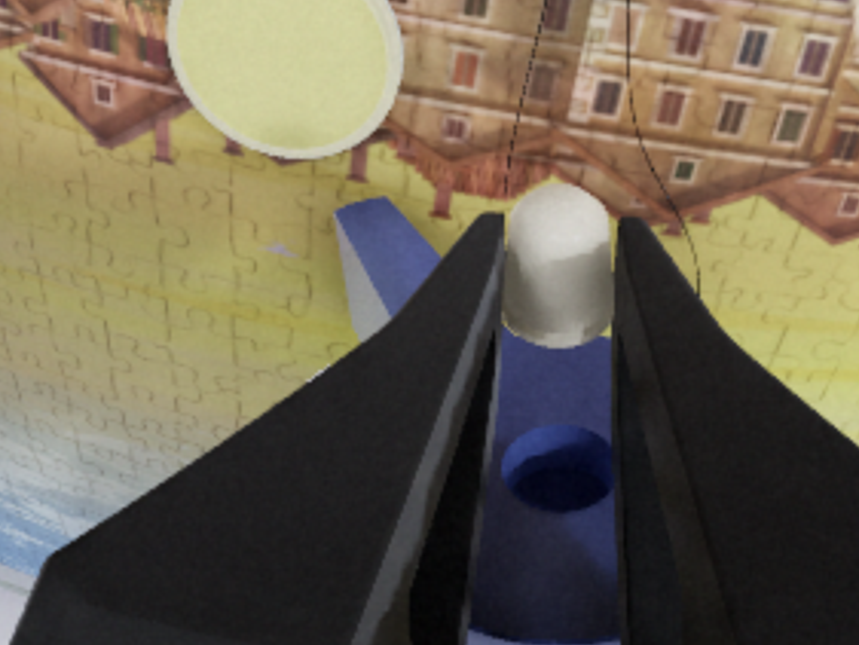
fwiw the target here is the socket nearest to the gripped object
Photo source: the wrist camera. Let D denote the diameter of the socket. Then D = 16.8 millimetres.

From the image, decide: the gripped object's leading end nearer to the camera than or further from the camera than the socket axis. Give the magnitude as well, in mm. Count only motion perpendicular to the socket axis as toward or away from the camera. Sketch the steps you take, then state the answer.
Leading end at [558, 298], socket at [560, 466]
Gap along the axis ≈ 29.2 mm
Pushed straight in, it lands at [558, 441]
Its miss has a component of 25.3 px further from the camera
Scale that way ≈ 5.11 px/mm
Offset = 25.3 / 5.11 = 5.0 mm
Answer: 5.0 mm further
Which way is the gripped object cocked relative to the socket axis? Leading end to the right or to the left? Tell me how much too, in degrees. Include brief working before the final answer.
Leading end at [558, 298]
10 mm back along its center line: [558, 249]
If it were straight, that would be at [558, 238]
The difference has a component of 0.4 px to the left
At about 8.26 px/mm, that's 0.4 / 8.26 = 0.0 mm
Its rear end leans asin(0.0 / 10) = 0° that way
Answer: 0 degrees
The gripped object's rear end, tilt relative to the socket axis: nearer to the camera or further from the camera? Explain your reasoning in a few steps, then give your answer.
If it were straight, the gripped object would be seen about 49° from end-on
It's seen about 37° from end-on
Its rear end leans 49 - 37 = 12° nearer to the camera, so its leading end points further from the camera
Answer: Nearer
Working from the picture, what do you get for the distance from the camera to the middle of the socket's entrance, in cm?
13.8 cm
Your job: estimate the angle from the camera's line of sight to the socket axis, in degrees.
38
